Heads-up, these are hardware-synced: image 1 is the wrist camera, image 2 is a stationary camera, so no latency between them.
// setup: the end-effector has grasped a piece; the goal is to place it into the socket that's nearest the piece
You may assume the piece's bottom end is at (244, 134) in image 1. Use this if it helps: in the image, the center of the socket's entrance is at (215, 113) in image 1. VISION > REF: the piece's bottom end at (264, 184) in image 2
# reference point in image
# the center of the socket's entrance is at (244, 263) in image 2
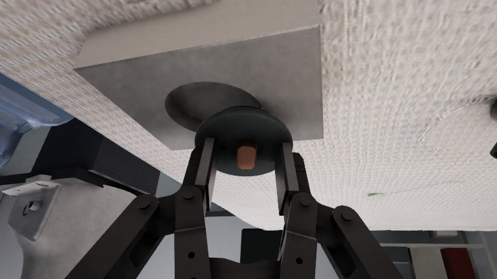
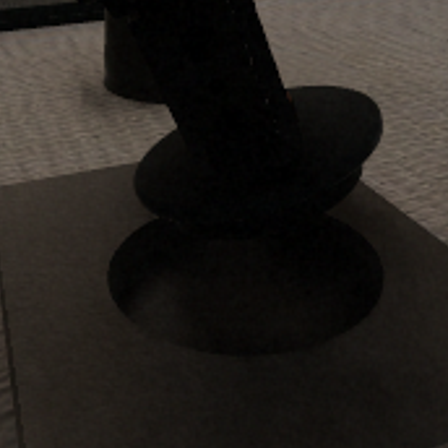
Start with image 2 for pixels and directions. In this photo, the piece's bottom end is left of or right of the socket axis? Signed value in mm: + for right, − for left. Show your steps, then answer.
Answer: Leading end at (264, 184), socket at (244, 263)
Gap along the axis ≈ 10.1 mm
Pushed straight in, it lands at (263, 219)
Its miss has a component of 18.9 px right
Scale that way ≈ 4.07 px/mm
Offset = 18.9 / 4.07 = 4.6 mm
Final answer: 4.6
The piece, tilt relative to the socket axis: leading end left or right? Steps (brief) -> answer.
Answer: Leading end at (264, 184)
10 mm back along its center line: (253, 149)
If it were straight, that would be at (265, 147)
The difference has a component of 11.1 px left
At about 4.15 px/mm, that's 11.1 / 4.15 = 2.7 mm
Its tail end leans asin(2.7 / 10) = 16° that way, so its leading end points right
Final answer: Right
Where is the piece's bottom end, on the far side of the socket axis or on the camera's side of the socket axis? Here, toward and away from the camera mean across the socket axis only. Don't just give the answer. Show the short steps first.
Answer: Image 2: leading end at (264, 184), socket at (244, 263)
Image 1: leading end at (244, 134), socket at (215, 113)
Let g be the gap along the axis, d the offset away from image 2's camera, and s the offset to the right in image 2
s ≈ 4.6 mm
In image 2 it looks 19.7 mm out along the axis: 0.83 g + 0.56 d - 0.01 s = 19.7
In image 1 it looks 20.5 mm across the axis (right is positive): 1.0 d + 0.02 s = 20.5
Solving: g = 10.0 mm, d = 20.4 mm
Final answer: Far side
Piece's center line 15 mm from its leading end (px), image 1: (243, 151)
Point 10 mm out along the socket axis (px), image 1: (213, 126)
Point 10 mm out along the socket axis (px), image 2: (244, 225)
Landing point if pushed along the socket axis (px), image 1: (245, 121)
